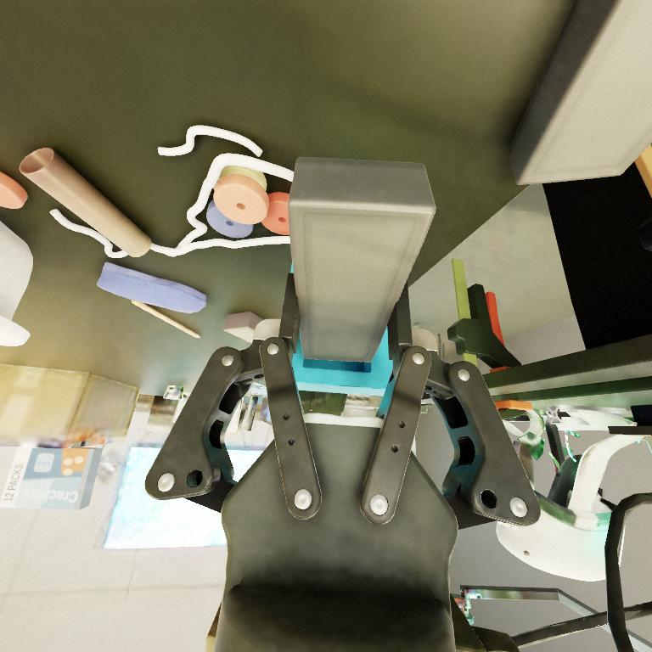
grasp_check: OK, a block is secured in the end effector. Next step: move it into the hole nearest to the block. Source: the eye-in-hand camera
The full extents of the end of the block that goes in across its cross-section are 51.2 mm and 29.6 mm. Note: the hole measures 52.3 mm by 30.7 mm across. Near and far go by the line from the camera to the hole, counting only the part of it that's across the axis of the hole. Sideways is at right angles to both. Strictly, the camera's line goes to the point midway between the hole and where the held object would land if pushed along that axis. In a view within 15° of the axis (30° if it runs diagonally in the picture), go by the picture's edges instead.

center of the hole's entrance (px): (338, 350)
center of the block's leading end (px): (337, 343)
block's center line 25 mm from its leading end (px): (340, 326)
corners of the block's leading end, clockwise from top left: (306, 325), (370, 328), (371, 363), (303, 359)
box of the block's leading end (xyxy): [303, 325, 371, 363]
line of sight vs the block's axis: 28 degrees
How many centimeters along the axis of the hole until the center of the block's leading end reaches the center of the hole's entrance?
Unclear at this size: probably 0.3 to 2.5 cm. A closer look would help.
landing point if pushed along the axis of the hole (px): (336, 346)
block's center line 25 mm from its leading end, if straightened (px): (342, 332)
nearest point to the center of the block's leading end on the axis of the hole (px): (339, 348)
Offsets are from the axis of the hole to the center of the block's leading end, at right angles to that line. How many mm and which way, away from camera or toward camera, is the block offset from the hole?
3 mm away from the camera.
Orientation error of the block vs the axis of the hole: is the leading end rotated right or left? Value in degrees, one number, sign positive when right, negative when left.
8
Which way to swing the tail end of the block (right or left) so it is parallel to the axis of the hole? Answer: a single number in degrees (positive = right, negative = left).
8
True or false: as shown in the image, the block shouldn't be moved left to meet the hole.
True
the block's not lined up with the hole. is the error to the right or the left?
to the left
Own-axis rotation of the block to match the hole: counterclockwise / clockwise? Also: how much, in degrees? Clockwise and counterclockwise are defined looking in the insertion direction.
0 degrees
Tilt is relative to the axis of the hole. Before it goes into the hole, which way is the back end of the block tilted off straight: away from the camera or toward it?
The back end is tilted 8° away from the camera.
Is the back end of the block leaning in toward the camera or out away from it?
away
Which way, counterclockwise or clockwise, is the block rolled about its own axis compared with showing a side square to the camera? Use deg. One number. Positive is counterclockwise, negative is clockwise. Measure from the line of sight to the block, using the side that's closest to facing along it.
6
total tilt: 11 degrees
